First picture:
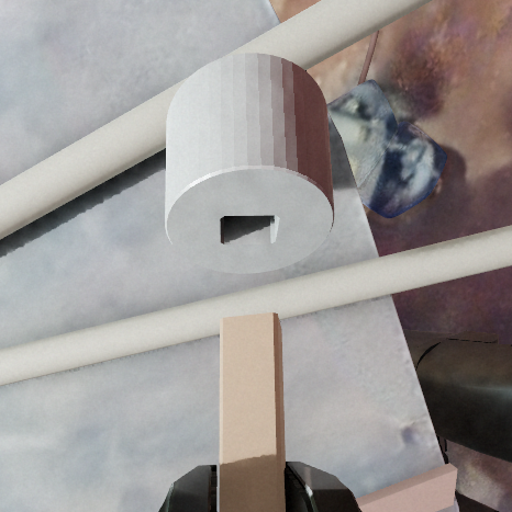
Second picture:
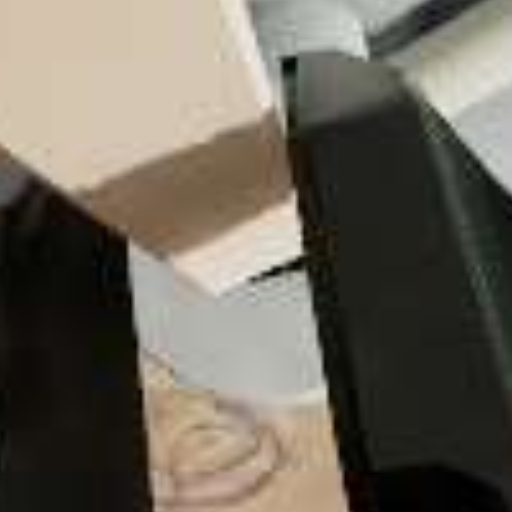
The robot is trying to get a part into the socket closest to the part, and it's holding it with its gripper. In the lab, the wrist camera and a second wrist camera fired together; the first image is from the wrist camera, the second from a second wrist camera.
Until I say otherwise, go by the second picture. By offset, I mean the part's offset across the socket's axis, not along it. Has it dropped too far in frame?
Yes
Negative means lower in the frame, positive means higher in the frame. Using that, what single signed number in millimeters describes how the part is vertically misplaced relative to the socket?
-3.9 mm
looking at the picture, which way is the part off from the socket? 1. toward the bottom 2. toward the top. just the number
1
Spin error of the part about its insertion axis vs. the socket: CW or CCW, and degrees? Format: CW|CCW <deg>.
CCW 13.4
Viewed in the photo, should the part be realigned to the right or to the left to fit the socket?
Left
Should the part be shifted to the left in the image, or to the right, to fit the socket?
It should be shifted to the left.
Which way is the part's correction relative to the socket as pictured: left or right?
Left
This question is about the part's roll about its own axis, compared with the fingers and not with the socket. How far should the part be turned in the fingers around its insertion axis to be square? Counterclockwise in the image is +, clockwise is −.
-14.1°
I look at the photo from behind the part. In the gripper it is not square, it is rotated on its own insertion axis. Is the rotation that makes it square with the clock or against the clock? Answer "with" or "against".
with
